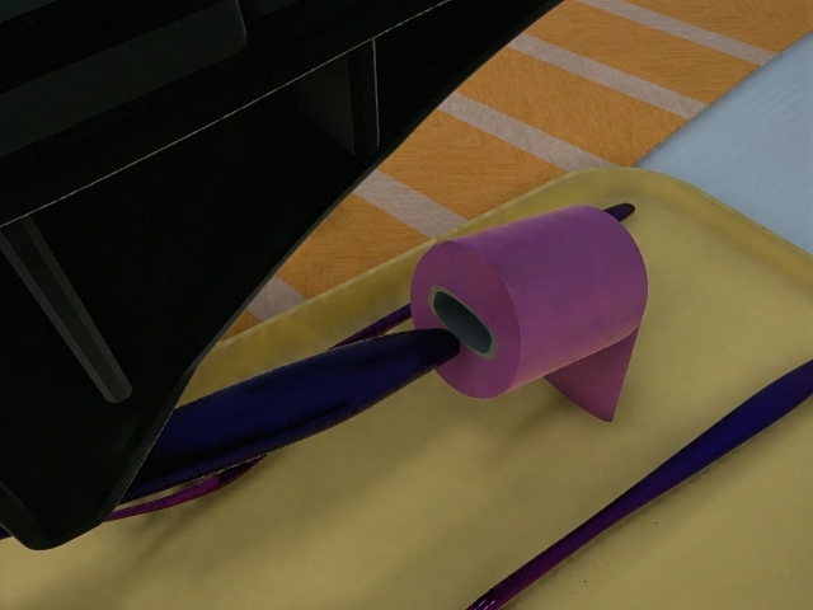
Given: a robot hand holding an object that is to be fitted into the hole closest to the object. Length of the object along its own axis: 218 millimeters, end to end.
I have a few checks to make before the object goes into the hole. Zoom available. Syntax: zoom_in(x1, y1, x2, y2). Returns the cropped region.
zoom_in(230, 170, 580, 520)
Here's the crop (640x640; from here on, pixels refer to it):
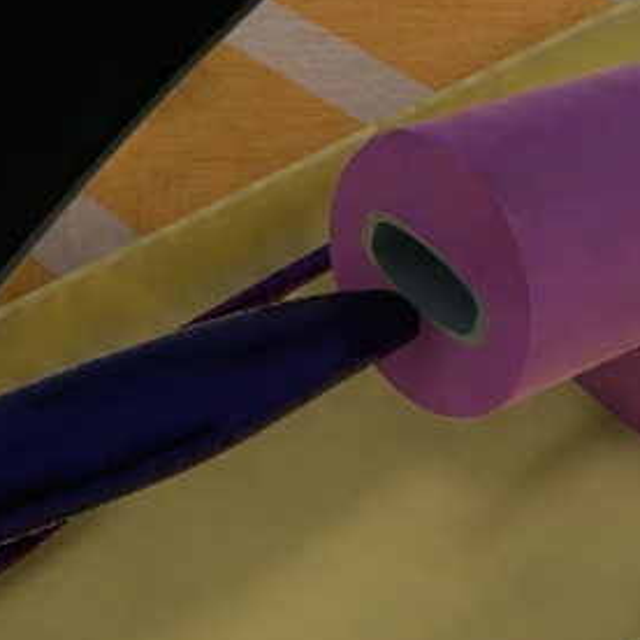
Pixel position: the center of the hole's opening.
[422, 277]
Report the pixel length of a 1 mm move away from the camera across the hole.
5.1
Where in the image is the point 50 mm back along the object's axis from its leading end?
[54, 446]
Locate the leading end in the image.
[412, 308]
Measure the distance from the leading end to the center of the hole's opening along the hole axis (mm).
0.3 mm
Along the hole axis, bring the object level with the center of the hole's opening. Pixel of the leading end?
[414, 307]
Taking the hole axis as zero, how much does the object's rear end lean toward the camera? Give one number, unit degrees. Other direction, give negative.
-3.0
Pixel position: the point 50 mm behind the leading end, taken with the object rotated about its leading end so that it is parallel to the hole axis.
[62, 441]
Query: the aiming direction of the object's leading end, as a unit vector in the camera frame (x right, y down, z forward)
[0.80, -0.27, 0.54]
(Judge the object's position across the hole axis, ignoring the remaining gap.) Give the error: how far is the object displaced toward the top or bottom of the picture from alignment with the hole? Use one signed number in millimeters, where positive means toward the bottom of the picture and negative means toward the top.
+3.1 mm
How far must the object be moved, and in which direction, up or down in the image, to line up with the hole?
3.1 mm up
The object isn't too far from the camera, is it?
Yes, it is.
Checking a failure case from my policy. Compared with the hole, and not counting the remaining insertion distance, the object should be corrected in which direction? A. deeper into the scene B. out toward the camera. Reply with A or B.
B
